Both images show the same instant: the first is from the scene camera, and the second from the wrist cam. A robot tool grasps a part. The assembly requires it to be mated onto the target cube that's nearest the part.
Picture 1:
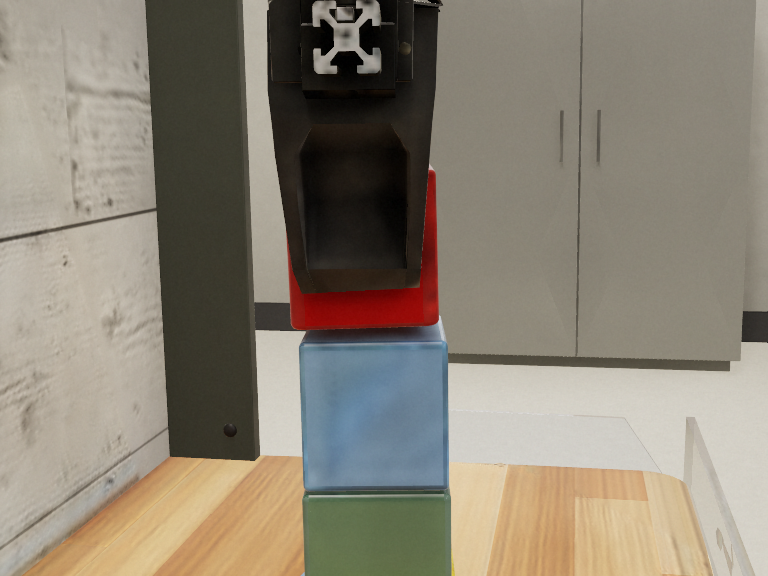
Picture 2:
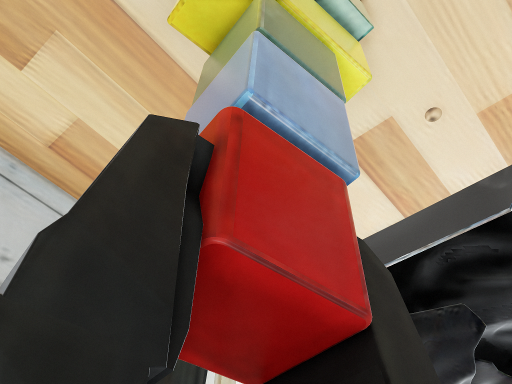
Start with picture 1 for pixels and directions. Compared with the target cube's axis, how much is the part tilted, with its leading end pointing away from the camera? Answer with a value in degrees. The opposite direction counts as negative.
1

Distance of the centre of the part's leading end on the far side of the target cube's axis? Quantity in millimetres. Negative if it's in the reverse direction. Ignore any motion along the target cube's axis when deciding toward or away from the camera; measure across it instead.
2

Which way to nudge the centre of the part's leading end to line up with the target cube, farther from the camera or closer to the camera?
closer

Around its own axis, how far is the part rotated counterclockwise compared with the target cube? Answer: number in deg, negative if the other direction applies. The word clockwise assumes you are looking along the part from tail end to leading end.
1

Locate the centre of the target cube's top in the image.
(374, 327)

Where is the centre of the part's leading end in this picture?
(366, 313)

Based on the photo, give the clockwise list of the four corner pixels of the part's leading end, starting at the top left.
(303, 300), (433, 296), (440, 326), (289, 331)

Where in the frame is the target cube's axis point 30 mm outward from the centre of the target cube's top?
(372, 180)

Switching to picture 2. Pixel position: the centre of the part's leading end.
(246, 190)

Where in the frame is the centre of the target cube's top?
(260, 181)

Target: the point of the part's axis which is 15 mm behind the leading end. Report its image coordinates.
(242, 248)

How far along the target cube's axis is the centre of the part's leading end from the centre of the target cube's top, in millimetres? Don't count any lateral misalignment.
3 mm

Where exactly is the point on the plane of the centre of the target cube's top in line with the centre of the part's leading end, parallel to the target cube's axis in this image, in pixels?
(247, 182)

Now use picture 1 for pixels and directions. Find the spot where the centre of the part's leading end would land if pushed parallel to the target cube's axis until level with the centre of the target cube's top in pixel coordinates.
(366, 325)
